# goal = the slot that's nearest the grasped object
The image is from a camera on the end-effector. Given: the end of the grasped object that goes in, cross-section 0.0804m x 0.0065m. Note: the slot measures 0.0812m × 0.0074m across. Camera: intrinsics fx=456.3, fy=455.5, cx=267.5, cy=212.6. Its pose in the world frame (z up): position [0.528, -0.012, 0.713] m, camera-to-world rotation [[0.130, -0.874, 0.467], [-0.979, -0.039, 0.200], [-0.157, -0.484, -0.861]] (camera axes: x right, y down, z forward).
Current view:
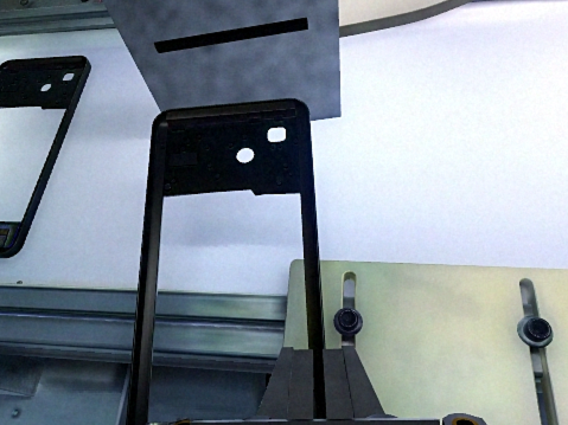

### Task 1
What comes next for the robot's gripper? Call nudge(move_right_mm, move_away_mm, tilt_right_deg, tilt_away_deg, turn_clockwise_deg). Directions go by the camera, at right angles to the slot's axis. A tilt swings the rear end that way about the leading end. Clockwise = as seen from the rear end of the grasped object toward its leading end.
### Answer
nudge(0.2, -15.6, 1, -8, -2)
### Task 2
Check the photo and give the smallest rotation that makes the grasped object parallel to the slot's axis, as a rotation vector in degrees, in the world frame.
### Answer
[-1, 7, 3]
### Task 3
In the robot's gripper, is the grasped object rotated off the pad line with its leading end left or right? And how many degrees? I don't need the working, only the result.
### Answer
0 degrees
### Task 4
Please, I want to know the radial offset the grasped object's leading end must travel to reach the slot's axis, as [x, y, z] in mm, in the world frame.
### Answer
[0.6, -3.6, 15.2]
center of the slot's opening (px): (230, 35)
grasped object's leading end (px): (230, 106)
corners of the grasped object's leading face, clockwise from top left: (161, 109), (298, 96), (299, 104), (165, 116)
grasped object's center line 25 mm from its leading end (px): (230, 148)
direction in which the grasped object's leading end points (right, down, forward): [-0.02, -0.93, 0.38]
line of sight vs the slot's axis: 39 degrees
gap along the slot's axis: 35 mm
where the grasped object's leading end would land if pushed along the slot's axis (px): (230, 59)
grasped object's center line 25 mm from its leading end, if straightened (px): (230, 145)
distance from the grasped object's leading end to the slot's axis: 16 mm
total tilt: 8 degrees
